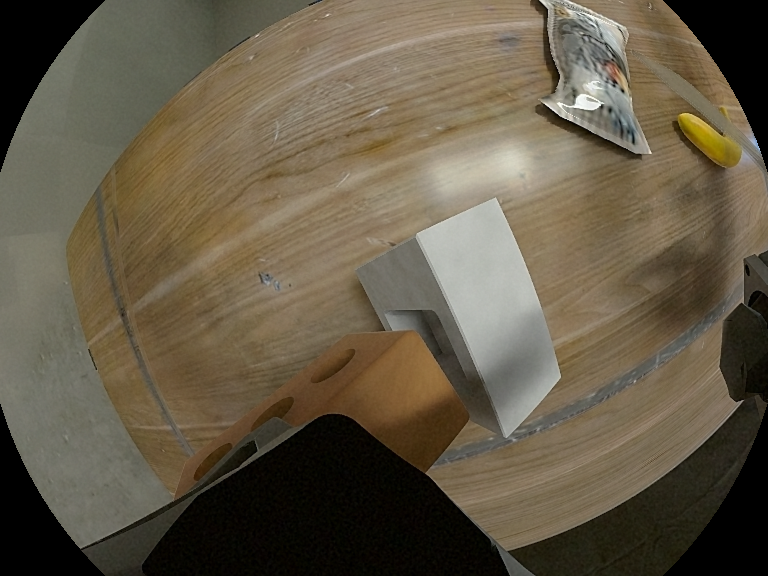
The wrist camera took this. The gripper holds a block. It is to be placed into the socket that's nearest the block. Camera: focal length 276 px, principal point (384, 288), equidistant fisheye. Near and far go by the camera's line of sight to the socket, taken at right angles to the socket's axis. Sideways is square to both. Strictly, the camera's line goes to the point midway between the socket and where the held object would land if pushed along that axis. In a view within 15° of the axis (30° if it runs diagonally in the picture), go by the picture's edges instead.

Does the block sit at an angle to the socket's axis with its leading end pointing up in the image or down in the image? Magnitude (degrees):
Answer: Up, 10°
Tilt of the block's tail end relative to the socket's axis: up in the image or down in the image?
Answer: Down
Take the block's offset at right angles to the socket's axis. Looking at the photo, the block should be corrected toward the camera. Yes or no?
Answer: No
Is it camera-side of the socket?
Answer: Yes.
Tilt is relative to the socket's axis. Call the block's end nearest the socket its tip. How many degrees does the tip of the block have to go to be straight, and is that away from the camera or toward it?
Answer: 7°, toward the camera
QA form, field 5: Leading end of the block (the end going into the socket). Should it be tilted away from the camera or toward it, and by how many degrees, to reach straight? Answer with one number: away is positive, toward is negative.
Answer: -7°
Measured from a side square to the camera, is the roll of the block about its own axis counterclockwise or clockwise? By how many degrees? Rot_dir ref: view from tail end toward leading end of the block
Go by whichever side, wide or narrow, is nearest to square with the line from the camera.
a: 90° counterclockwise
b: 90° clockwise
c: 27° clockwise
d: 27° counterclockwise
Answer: c
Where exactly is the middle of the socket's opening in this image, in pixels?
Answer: (422, 348)
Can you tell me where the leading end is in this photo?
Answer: (404, 368)
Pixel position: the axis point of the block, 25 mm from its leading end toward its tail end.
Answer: (359, 411)
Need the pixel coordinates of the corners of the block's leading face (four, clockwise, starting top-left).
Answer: (350, 331), (418, 326), (473, 413), (395, 393)
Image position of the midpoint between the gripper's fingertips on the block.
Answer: (303, 469)
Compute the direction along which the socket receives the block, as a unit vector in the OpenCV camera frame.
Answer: [0.82, -0.45, 0.34]
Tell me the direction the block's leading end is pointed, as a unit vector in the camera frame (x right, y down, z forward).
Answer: [0.68, -0.53, 0.50]
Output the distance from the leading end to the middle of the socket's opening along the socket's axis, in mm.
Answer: 16.8 mm
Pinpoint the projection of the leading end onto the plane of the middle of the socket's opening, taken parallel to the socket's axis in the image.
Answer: (435, 347)
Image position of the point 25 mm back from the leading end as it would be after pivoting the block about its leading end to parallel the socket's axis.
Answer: (351, 402)
